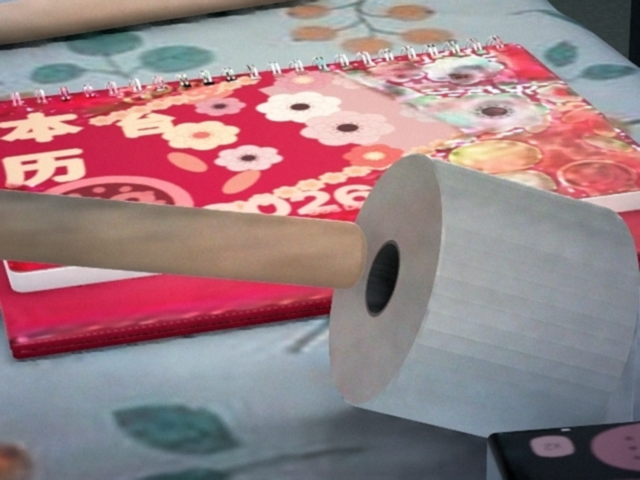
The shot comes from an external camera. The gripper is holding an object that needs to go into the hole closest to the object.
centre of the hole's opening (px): (382, 278)
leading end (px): (365, 257)
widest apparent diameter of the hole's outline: 72 px
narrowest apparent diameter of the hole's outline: 27 px
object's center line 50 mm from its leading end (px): (146, 237)
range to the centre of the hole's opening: 43.3 cm
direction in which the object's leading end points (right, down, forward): [0.98, 0.09, 0.20]
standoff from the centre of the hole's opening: 8 mm
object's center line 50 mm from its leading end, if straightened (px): (158, 202)
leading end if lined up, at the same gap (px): (351, 270)
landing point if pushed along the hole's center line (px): (396, 265)
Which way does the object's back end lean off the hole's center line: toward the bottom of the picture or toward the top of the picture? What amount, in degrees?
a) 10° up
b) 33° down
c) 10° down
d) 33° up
c
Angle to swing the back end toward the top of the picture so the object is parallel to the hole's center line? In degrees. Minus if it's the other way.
+10
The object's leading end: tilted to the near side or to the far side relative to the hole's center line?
near side
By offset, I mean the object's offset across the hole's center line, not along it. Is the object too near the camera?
Yes
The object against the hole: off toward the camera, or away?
toward the camera
